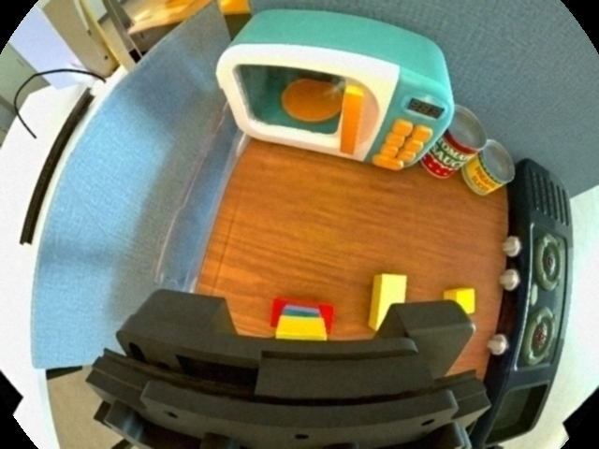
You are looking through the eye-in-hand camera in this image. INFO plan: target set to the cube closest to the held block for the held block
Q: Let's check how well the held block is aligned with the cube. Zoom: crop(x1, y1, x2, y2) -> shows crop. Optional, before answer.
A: crop(250, 280, 350, 380)
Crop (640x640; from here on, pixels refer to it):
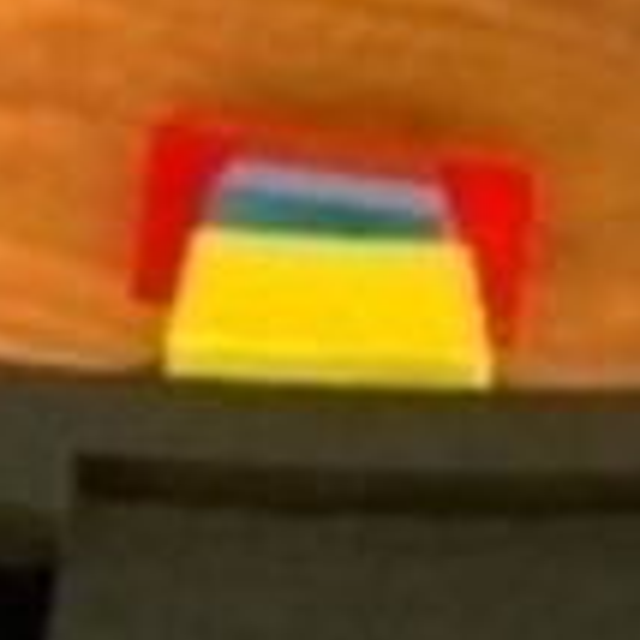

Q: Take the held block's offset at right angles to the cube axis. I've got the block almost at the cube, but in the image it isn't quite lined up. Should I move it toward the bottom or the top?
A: top

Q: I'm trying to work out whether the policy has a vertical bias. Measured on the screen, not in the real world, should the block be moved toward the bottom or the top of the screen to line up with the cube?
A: Top

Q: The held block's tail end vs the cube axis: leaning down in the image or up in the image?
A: Down

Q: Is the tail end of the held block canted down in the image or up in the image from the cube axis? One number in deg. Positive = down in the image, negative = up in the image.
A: 12

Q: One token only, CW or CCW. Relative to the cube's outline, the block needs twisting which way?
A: CW

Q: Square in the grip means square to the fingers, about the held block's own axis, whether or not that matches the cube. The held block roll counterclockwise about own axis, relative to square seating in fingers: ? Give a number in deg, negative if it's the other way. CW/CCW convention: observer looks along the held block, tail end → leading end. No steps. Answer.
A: -1
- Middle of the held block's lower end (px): (321, 351)
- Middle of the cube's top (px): (315, 319)
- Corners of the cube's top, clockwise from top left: (207, 184), (456, 217), (421, 447), (176, 415)
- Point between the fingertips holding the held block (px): (308, 396)

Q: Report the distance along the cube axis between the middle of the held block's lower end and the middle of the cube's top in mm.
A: Unclear from nearly end-on: probably 3 to 23 mm. A look from the side would settle it.
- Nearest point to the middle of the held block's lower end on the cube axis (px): (314, 336)
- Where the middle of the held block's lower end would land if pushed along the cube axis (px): (322, 334)
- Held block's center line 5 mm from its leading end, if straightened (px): (320, 361)
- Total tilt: 12°
